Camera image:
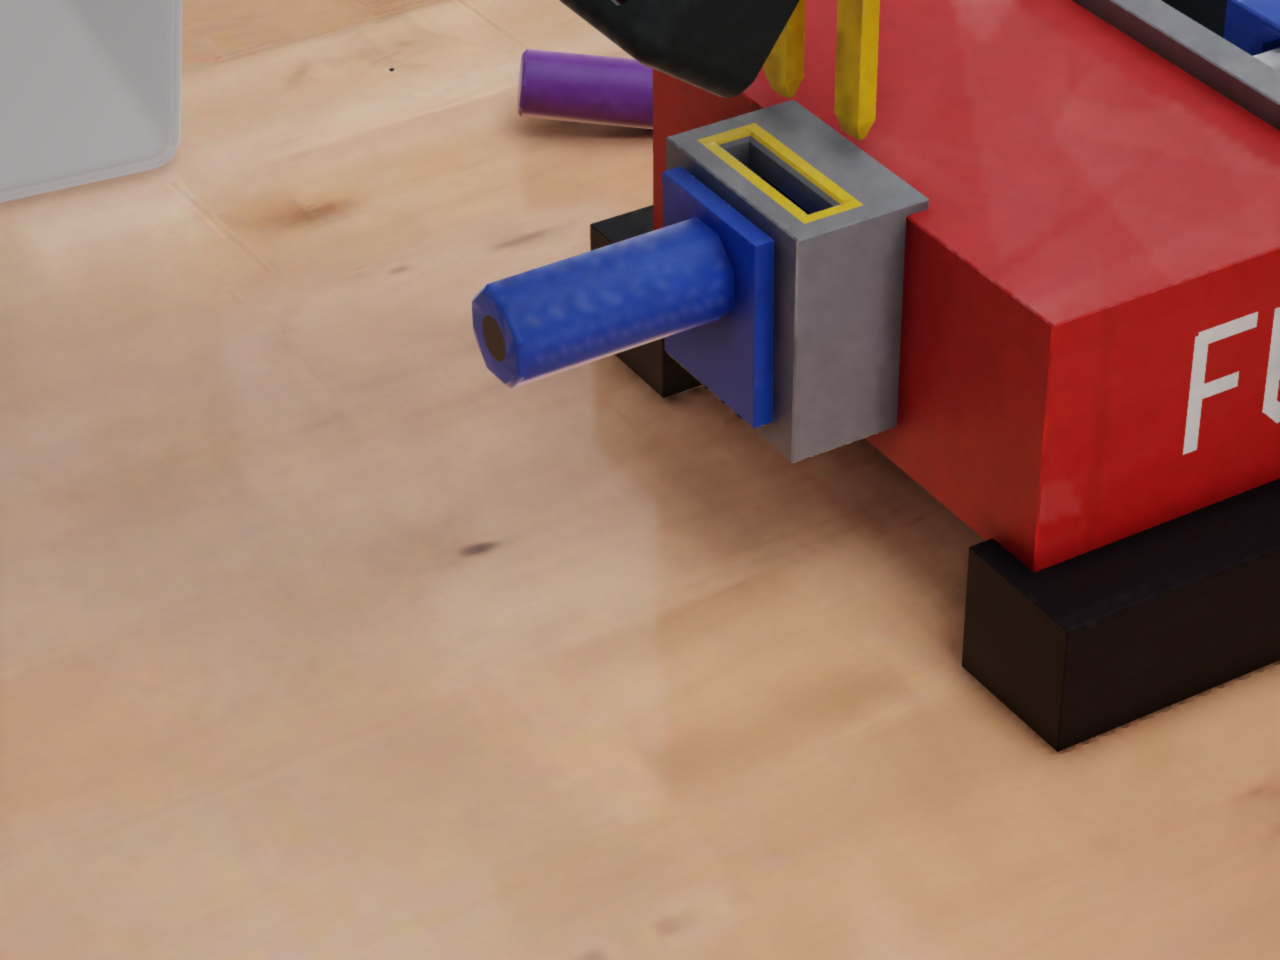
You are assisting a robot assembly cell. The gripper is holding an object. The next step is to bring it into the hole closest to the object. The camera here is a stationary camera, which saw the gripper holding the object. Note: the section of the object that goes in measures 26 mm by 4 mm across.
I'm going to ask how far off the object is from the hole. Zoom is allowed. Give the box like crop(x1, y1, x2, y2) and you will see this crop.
crop(650, 0, 930, 280)
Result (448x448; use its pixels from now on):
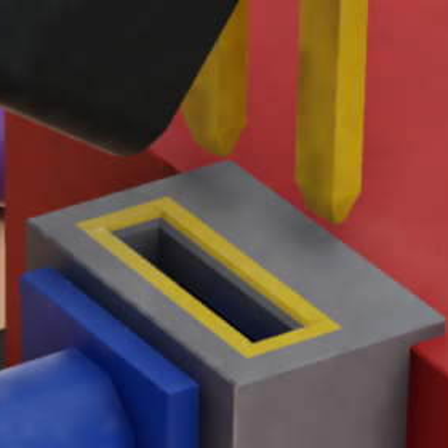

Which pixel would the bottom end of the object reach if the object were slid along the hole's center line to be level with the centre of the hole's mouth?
x=268, y=210

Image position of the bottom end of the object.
x=269, y=182

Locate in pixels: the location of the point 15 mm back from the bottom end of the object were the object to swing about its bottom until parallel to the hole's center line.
x=272, y=59

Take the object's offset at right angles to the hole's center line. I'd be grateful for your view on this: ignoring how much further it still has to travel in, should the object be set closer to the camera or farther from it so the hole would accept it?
closer

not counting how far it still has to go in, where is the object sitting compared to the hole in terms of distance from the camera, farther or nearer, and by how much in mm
farther, 15 mm

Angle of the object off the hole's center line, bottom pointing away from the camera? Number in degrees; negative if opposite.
0

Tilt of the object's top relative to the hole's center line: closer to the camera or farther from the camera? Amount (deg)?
0°

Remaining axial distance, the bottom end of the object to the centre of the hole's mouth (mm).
3 mm

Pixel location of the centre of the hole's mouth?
x=206, y=275

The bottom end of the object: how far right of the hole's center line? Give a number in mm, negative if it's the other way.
7

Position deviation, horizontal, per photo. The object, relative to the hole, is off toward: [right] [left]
Right

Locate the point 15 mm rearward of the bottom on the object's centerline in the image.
x=272, y=59

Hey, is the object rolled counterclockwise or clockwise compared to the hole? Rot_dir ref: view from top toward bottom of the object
Counterclockwise

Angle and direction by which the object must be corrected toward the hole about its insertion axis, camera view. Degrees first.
7° clockwise

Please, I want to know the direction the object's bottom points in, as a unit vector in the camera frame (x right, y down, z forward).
[0.01, 0.82, 0.57]
